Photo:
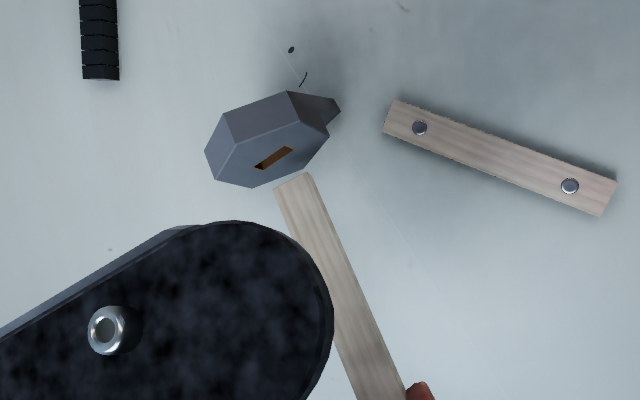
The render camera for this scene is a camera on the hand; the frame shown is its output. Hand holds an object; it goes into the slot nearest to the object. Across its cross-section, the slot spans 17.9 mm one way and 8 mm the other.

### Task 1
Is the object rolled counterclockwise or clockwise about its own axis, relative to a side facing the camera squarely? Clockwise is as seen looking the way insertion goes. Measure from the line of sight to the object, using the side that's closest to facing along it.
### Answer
Counterclockwise

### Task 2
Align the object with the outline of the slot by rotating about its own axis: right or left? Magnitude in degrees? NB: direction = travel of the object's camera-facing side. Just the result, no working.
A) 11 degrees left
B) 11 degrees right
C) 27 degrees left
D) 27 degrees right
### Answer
A

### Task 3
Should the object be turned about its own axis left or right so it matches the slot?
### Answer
Left

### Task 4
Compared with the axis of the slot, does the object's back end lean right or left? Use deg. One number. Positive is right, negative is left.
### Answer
0

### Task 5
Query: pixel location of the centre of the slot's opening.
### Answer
(273, 158)

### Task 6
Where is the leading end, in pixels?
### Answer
(291, 182)

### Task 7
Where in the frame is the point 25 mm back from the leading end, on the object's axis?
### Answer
(313, 233)

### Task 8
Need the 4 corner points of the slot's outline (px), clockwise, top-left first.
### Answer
(253, 167), (284, 145), (293, 149), (263, 170)

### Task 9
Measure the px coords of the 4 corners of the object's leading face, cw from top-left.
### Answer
(271, 189), (306, 170), (311, 175), (278, 193)

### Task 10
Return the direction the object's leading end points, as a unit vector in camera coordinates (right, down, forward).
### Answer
[-0.38, -0.87, 0.32]

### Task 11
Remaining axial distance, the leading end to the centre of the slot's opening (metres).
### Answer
0.015 m

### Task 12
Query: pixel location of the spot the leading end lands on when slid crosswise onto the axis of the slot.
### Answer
(285, 186)

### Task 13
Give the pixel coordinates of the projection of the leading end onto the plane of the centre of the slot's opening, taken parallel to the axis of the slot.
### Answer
(279, 153)

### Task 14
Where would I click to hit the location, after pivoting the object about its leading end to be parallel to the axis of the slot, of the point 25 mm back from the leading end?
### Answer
(314, 233)
